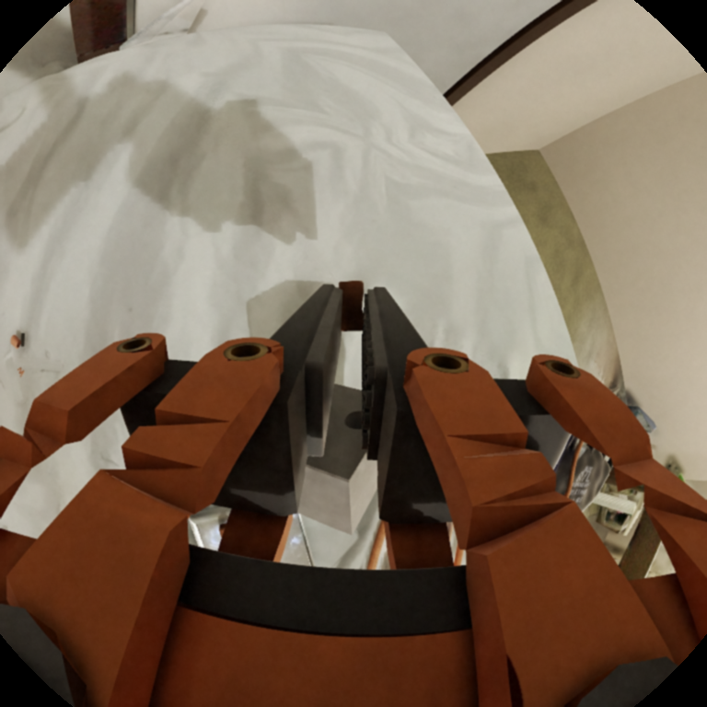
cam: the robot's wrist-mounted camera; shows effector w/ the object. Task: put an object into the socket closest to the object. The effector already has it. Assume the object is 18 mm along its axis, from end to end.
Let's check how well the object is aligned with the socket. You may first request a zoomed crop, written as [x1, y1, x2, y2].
[240, 250, 450, 460]
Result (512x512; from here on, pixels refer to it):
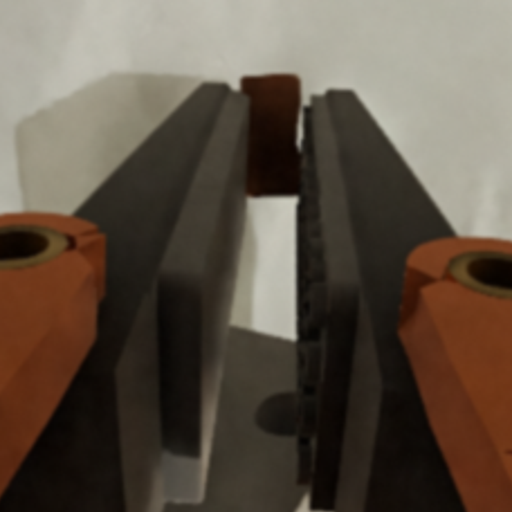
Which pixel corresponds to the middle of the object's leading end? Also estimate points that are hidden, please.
(274,197)
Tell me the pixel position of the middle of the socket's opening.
(291,413)
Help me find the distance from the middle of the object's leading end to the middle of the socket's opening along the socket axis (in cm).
3.2 cm
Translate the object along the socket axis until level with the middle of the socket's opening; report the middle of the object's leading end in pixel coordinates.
(279,378)
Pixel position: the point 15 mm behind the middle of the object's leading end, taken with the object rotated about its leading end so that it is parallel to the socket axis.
(272,96)
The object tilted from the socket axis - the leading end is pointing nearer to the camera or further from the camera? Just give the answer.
Nearer
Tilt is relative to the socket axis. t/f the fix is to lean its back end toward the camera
true
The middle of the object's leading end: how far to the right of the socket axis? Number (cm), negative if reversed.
-0.2
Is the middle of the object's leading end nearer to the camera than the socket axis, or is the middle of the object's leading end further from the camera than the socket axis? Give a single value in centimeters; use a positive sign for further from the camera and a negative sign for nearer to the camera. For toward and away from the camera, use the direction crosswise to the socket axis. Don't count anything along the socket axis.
0.9
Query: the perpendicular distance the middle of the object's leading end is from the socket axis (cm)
0.9 cm
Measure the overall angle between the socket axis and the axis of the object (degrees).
15 deg
